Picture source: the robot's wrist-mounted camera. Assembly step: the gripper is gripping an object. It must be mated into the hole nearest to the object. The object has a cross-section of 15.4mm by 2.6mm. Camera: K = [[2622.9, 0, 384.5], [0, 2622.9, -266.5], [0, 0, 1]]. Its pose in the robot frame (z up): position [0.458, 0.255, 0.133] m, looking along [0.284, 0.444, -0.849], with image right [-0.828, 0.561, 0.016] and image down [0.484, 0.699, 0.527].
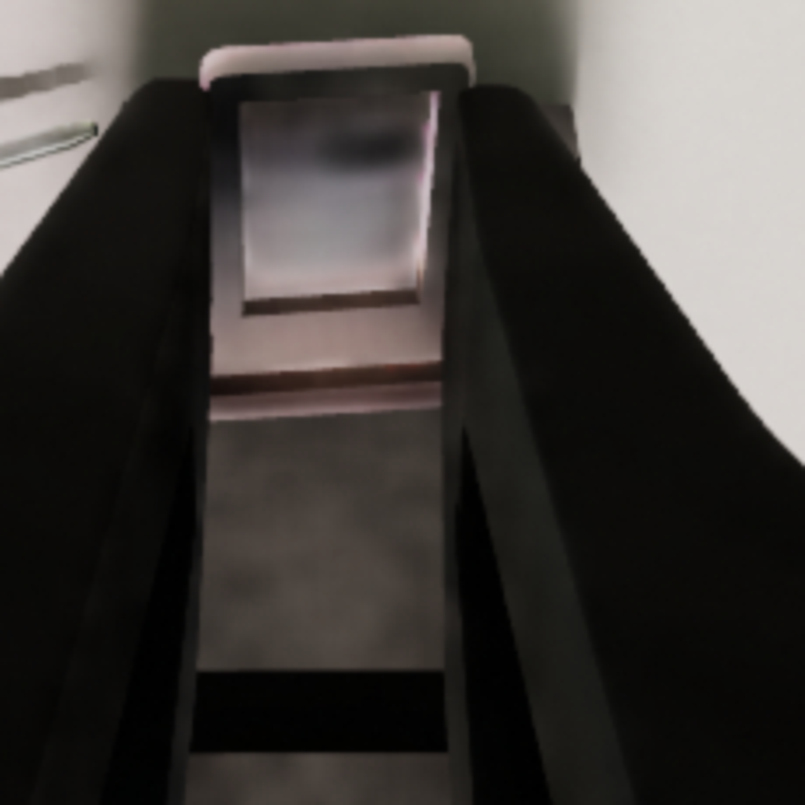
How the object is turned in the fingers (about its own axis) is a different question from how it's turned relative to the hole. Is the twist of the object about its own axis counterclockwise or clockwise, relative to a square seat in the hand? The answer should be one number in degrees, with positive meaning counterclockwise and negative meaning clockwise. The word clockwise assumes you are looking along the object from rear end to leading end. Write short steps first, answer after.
Across its leading end, its midline runs from [162, 407] to [490, 385]
Square in the fingers, that would run from [162, 399] to [490, 393]
So it's rolled about 4° counterclockwise
Answer: 4
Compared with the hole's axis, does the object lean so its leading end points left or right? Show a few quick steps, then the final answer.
Leading end at [326, 396]
20 mm back along its center line: [311, 71]
If it were straight, that would be at [339, 62]
The difference has a component of 26.6 px left
At about 23.37 px/mm, that's 26.6 / 23.37 = 1.1 mm
Its rear end leans asin(1.1 / 20) = 3° that way, so its leading end points right
Answer: right
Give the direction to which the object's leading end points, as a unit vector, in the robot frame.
[0.54, 0.84, -0.03]
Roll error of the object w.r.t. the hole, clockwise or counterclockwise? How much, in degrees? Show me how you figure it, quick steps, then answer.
Across its leading end, its midline runs from [162, 407] to [490, 385]
Matched to the hole, that would run from [162, 402] to [490, 390]
So it's rolled about 2° counterclockwise
Answer: counterclockwise, 2°
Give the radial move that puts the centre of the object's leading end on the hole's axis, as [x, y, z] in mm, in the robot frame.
[-1.8, 1.4, 2.8]
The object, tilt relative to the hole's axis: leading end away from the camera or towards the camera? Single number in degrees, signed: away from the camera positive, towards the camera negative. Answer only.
2
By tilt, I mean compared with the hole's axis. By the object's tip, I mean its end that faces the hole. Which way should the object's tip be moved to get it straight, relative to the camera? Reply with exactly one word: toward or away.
toward
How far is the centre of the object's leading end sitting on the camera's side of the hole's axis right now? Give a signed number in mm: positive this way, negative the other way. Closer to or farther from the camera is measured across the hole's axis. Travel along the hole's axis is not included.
-2.7
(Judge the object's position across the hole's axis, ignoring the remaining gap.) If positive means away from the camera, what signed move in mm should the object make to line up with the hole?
-2.7 mm
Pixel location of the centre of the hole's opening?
[362, 710]
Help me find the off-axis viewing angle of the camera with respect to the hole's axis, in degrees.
38°
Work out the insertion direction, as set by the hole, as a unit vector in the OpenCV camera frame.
[-0.04, 0.85, 0.53]
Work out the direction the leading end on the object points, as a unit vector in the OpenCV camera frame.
[0.02, 0.83, 0.55]
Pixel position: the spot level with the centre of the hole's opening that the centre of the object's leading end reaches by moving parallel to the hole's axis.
[316, 664]
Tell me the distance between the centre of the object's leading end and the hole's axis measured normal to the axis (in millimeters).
3.6 mm
